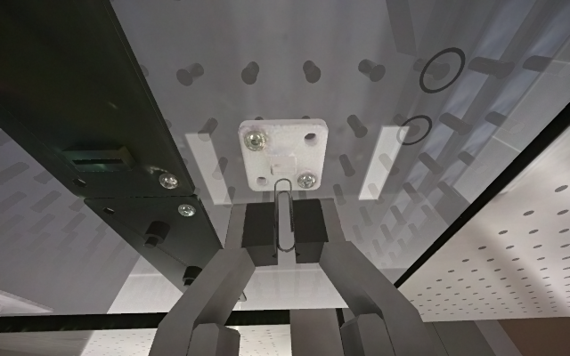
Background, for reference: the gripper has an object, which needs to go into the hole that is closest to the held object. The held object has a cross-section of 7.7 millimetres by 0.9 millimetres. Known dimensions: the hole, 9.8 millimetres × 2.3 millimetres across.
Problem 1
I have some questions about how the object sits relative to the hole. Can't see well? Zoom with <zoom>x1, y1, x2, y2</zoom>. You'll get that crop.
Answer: <zoom>250, 140, 350, 240</zoom>
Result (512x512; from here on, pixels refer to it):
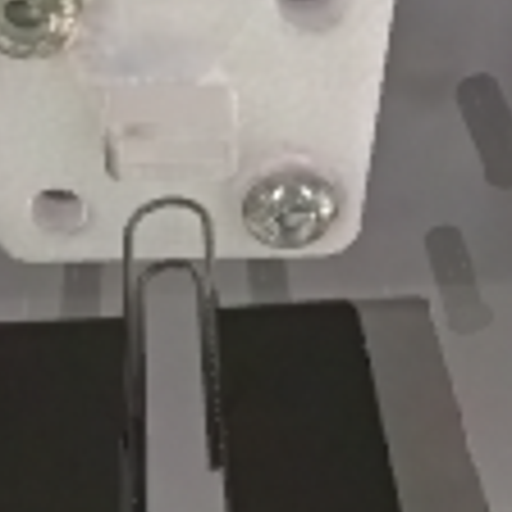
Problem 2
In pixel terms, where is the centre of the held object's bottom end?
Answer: [166, 198]
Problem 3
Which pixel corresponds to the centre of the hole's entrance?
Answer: [171, 153]
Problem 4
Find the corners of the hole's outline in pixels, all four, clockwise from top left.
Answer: [118, 144], [224, 142], [224, 161], [119, 163]
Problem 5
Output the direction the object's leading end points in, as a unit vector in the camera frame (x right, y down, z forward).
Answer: [-0.04, -0.67, 0.74]
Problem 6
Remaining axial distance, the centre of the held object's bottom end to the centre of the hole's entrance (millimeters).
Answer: 6 mm
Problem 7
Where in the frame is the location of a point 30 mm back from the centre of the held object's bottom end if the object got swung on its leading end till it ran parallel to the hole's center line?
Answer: [170, 500]
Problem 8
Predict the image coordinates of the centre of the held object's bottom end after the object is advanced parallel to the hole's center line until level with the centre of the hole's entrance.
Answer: [166, 159]
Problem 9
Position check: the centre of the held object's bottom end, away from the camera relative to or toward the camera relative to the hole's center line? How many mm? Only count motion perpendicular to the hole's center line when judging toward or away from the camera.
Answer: away, 1 mm
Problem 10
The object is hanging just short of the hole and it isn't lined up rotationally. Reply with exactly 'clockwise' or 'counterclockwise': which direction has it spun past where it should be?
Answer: counterclockwise
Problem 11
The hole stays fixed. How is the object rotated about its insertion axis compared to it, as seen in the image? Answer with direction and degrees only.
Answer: counterclockwise 8 degrees
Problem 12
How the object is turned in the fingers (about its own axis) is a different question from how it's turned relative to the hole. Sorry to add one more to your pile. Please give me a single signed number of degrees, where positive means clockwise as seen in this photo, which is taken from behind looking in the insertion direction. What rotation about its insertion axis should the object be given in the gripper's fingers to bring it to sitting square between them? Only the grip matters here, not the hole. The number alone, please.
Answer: 6
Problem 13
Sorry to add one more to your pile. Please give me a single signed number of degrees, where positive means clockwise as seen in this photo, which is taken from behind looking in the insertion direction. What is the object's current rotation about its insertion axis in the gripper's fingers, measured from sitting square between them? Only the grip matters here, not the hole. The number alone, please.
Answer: -6
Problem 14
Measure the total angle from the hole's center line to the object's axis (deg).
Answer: 2 degrees
